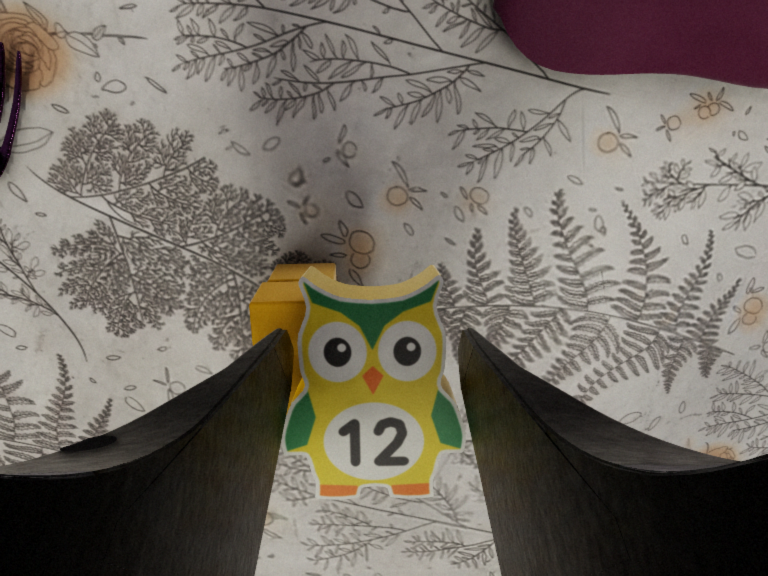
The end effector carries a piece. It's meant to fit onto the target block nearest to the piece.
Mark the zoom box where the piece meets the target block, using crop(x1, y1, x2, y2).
crop(120, 160, 520, 560)
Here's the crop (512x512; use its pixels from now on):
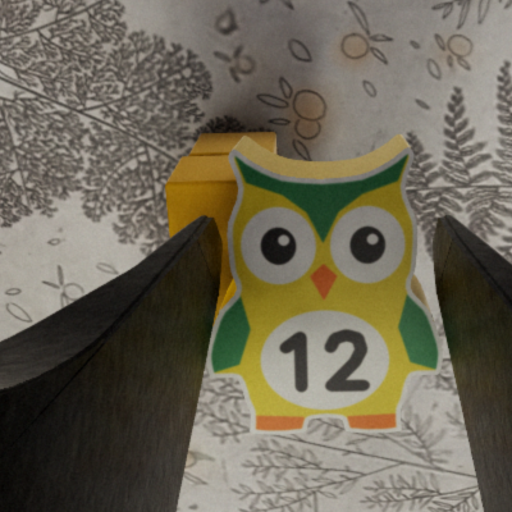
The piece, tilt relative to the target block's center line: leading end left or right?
right
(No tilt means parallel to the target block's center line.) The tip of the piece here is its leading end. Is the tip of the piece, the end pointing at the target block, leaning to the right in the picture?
Yes
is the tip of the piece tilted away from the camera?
yes
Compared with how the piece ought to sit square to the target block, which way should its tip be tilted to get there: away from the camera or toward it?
Toward it
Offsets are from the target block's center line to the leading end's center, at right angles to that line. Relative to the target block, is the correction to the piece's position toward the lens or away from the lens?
Away from the lens
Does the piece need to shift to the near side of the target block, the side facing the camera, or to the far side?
far
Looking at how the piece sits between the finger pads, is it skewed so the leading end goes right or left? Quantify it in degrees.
0.0°
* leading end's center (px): [324, 268]
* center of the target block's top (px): [222, 270]
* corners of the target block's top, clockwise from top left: [162, 181], [269, 178], [277, 350], [179, 355]
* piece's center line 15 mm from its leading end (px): [323, 291]
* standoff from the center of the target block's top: 7.1 mm
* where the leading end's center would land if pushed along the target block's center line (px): [323, 256]
